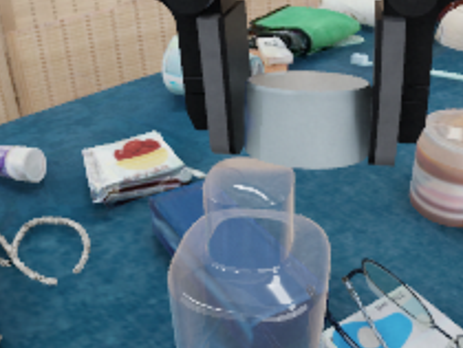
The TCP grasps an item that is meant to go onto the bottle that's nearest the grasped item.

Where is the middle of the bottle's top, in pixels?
(248, 179)
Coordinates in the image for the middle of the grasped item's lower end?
(306, 147)
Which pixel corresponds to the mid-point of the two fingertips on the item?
(306, 124)
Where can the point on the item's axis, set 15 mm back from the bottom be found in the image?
(308, 92)
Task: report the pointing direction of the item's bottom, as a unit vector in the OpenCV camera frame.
[0.03, 0.97, 0.25]
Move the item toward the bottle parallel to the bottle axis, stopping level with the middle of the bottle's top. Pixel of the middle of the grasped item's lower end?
(305, 183)
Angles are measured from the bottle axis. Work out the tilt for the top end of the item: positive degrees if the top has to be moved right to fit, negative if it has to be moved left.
-3°
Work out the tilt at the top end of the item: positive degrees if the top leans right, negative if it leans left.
+3°
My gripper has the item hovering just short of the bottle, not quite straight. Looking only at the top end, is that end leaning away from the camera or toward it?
Away from the camera.
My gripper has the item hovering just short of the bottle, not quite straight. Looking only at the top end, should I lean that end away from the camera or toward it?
Toward the camera.
